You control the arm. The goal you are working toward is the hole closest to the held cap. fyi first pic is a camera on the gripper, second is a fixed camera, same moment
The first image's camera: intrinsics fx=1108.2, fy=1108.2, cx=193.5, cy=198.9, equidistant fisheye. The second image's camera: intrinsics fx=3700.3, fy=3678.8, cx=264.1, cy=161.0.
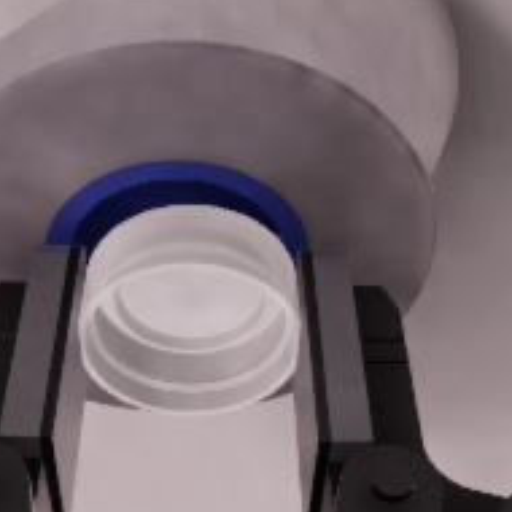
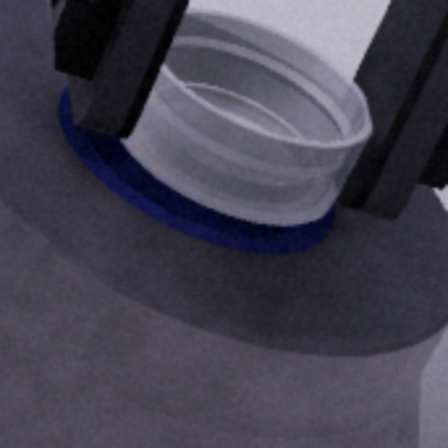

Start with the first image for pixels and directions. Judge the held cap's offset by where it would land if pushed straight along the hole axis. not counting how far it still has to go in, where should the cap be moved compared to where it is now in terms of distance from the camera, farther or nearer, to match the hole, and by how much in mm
nearer, 2.1 mm
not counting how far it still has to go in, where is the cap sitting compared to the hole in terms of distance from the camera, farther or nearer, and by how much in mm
farther, 2.1 mm
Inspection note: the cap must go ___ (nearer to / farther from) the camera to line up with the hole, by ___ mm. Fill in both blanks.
Nearer to, 2.1 mm
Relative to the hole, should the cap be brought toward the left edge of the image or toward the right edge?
It should be brought toward the left edge.
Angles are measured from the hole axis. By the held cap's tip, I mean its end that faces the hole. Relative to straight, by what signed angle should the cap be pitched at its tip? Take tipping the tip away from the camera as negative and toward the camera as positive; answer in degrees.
+3°
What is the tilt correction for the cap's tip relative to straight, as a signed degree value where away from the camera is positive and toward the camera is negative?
-3°
